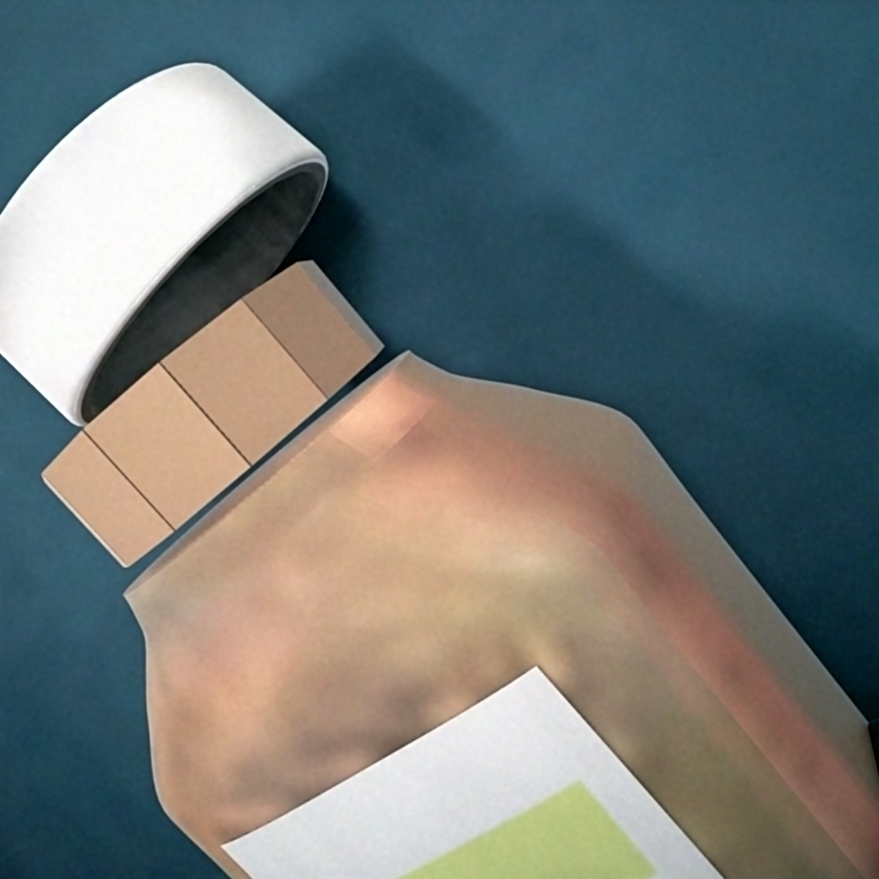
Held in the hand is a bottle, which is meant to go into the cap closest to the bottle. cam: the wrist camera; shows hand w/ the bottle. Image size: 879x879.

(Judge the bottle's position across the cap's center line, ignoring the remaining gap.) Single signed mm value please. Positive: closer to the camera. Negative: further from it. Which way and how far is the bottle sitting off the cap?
10

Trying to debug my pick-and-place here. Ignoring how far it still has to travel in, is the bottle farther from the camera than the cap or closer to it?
Closer

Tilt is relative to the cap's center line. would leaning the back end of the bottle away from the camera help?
no

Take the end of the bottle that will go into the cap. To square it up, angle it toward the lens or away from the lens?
Away from the lens

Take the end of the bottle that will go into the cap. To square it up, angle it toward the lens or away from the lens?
Away from the lens

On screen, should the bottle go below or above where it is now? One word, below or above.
above

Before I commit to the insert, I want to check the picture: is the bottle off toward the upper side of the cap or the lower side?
It's off toward the lower side in the picture.

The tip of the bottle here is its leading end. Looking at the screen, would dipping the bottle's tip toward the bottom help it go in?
Yes
